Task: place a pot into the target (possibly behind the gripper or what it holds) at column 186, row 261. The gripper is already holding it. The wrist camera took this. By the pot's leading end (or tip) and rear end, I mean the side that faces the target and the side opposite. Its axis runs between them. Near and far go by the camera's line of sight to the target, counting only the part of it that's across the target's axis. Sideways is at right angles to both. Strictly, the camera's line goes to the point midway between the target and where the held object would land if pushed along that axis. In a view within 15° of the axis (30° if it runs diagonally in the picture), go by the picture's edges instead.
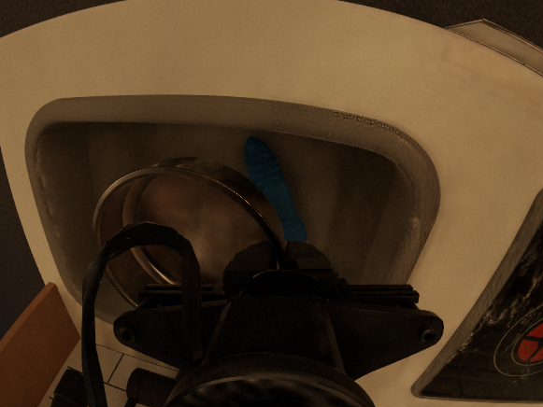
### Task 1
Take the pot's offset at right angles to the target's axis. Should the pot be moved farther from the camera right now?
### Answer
Yes

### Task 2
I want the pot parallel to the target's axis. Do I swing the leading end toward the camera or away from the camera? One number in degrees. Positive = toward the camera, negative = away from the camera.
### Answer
0

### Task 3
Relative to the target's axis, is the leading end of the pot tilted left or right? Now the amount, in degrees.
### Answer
Left, 1°
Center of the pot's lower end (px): (201, 235)
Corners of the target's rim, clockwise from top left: (24, 121), (436, 164), (343, 377), (80, 311)
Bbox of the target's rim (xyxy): [24, 121, 436, 377]
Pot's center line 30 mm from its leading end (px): (179, 271)
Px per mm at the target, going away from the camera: 1.2
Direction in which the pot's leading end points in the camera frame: [0.14, -0.62, 0.77]
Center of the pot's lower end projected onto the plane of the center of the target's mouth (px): (202, 233)
